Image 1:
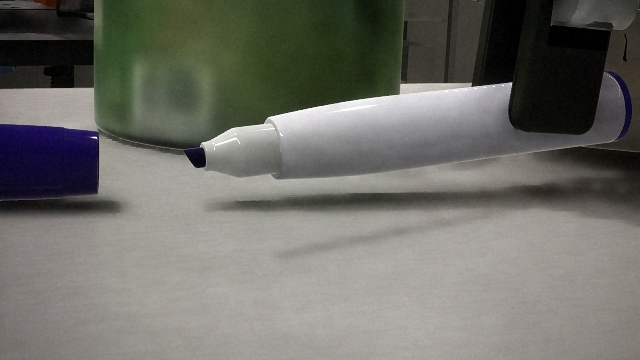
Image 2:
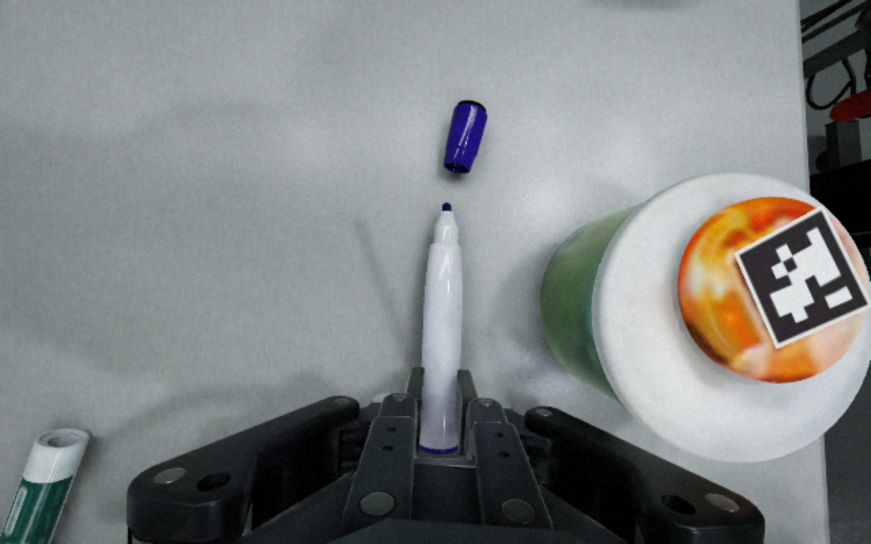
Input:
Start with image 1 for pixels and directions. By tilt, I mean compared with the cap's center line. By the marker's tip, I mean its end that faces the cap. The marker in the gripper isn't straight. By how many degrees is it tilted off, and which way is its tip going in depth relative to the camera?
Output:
10°, tip toward the camera

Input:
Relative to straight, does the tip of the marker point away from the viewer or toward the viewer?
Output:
toward

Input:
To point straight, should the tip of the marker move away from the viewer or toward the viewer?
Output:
away

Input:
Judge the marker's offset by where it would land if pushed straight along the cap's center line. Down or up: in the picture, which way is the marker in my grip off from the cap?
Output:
up

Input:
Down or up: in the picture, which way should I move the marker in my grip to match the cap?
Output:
down

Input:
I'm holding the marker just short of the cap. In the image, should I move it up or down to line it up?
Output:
down

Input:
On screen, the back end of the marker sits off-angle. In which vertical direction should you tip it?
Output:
Down
